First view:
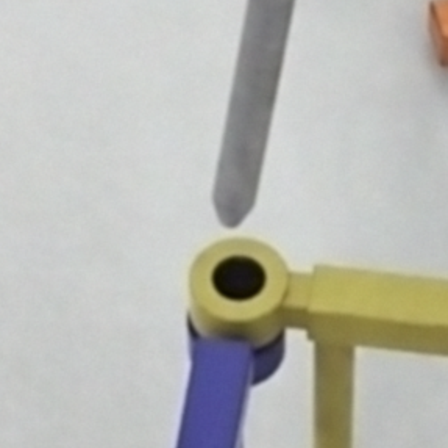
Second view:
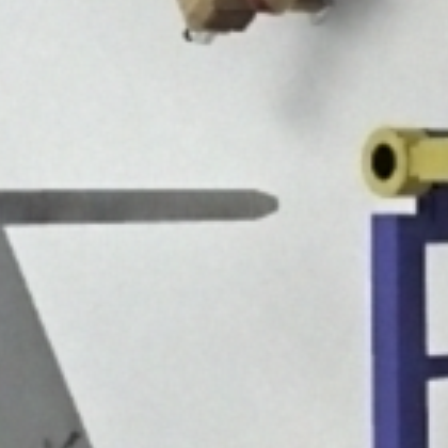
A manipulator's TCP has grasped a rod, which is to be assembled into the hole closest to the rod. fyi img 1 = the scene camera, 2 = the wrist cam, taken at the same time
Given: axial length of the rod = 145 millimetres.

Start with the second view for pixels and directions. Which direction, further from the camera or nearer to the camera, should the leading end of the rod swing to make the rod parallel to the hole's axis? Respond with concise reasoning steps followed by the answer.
If it were straight, the rod would be seen about 53° from end-on
It's seen about 47° from end-on
Its rear end leans 53 - 47 = 6° nearer to the camera, so its leading end points further from the camera
Final answer: nearer

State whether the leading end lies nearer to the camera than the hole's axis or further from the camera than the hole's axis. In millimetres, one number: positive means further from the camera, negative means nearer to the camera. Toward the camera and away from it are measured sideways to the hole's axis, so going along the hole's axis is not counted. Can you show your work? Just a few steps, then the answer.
The second view: leading end at x=273, y=204, hole at x=383, y=161
The first view: leading end at x=230, y=217, hole at x=238, y=278
Let g be the gap along the axis, d the offset away from the second view's camera, and s the offset downward in the second view
s ≈ 8.2 mm
In the second view it looks 20.3 mm out along the axis: 0.76 g + 0.65 d - 0.01 s = 20.3
In the first view it looks -1.1 mm across the axis (right is positive): -0.99 d - 0.17 s = -1.1
Solving: g = 27.1 mm, d = -0.3 mm
Final answer: -0.3

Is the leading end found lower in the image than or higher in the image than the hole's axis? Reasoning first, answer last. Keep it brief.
Leading end at x=273, y=204, hole at x=383, y=161
Gap along the axis ≈ 27.2 mm
Pushed straight in, it lands at x=384, y=203
Its miss has a component of 41.7 px toward the bottom of the picture
Scale that way ≈ 5.07 px/mm
Offset = 41.7 / 5.07 = 8.2 mm
Final answer: lower

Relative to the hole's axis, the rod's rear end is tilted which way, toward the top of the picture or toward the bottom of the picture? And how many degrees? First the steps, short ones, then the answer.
Leading end at x=273, y=204
50 mm back along its center line: x=53, y=207
If it were straight, that would be at x=36, y=206
The difference has a component of 0.4 px toward the bottom of the picture
At about 5.94 px/mm, that's 0.4 / 5.94 = 0.1 mm
Its rear end leans asin(0.1 / 50) = 0° that way
Final answer: 0°
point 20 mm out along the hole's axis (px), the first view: x=237, y=197
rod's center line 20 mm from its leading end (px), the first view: x=245, y=135
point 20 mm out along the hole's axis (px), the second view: x=302, y=161
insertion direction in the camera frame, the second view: [0.86, 0.03, 0.51]
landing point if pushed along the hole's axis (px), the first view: x=231, y=327

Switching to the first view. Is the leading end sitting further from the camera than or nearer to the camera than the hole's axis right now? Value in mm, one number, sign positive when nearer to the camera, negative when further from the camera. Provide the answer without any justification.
8.1

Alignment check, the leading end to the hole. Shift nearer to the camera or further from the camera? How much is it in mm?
8.1 mm further
